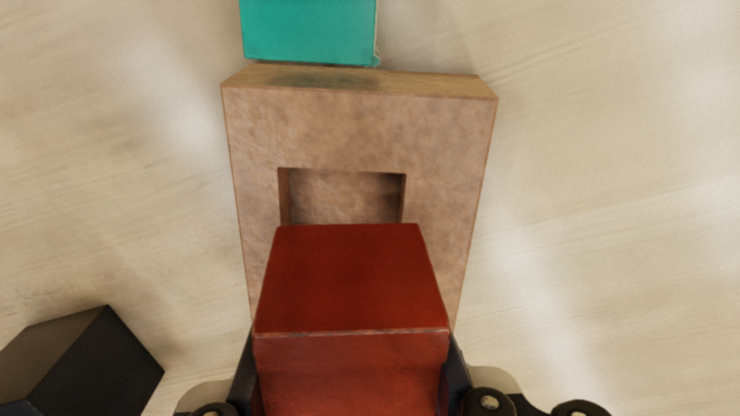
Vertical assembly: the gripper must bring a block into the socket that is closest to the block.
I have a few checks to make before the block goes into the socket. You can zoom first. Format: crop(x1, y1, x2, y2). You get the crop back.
crop(150, 86, 480, 416)
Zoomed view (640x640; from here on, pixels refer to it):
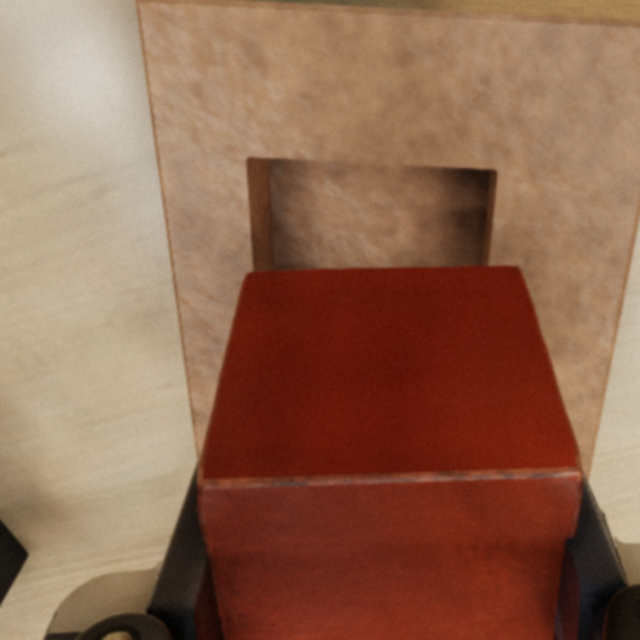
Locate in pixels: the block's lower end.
[385, 372]
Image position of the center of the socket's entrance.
[370, 269]
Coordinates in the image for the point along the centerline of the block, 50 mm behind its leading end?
[389, 598]
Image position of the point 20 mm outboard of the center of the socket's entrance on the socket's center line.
[359, 322]
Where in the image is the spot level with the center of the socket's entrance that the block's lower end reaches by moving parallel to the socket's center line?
[394, 303]
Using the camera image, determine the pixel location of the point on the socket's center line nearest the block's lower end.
[357, 336]
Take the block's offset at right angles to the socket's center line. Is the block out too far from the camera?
Yes
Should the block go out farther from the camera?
No
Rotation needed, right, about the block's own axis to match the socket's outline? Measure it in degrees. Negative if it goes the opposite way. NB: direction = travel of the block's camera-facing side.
2
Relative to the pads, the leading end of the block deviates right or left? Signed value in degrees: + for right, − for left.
0
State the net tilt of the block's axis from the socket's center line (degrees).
6 degrees
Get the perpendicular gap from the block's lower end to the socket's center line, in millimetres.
10.1 mm
